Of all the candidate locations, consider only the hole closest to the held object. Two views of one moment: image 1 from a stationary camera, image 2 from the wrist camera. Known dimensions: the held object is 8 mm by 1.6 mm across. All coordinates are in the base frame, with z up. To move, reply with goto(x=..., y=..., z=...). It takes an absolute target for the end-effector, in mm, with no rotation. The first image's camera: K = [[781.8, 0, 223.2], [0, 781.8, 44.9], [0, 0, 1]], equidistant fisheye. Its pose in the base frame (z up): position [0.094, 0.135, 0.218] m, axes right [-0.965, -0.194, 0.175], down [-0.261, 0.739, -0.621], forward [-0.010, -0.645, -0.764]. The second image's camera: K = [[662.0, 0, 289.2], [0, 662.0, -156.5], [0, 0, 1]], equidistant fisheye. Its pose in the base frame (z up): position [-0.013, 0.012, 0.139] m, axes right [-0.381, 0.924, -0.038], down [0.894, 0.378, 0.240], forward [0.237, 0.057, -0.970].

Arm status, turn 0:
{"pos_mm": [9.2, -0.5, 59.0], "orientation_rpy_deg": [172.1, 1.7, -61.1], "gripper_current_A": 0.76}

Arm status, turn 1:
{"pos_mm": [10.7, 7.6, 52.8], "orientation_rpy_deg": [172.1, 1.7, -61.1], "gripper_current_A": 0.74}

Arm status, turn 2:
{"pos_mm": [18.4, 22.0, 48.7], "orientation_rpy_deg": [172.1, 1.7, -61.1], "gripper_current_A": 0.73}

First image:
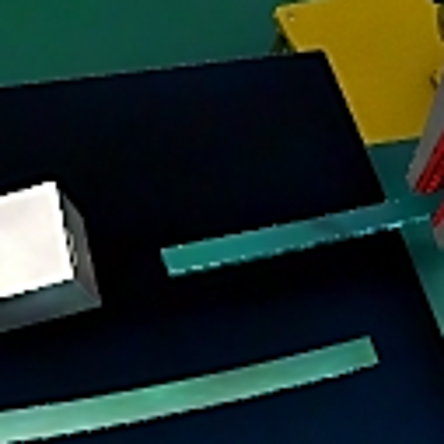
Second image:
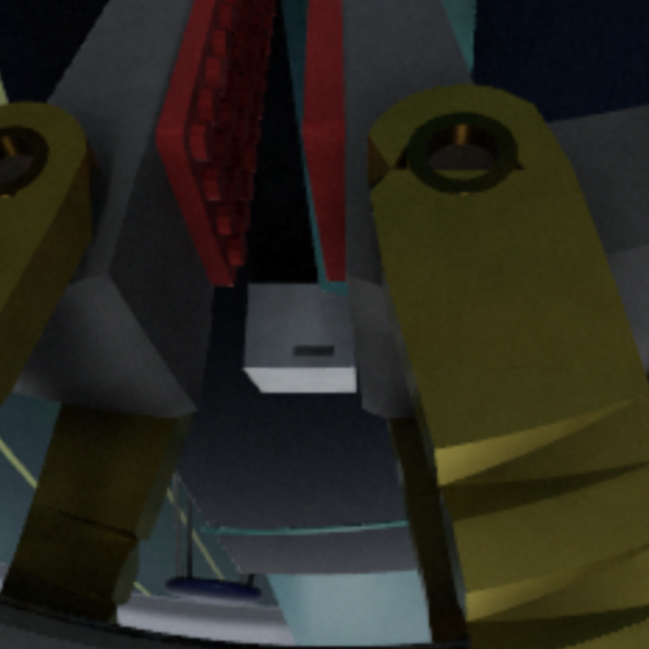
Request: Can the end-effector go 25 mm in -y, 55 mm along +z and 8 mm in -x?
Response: goto(x=10.4, y=-3.0, z=103.7)
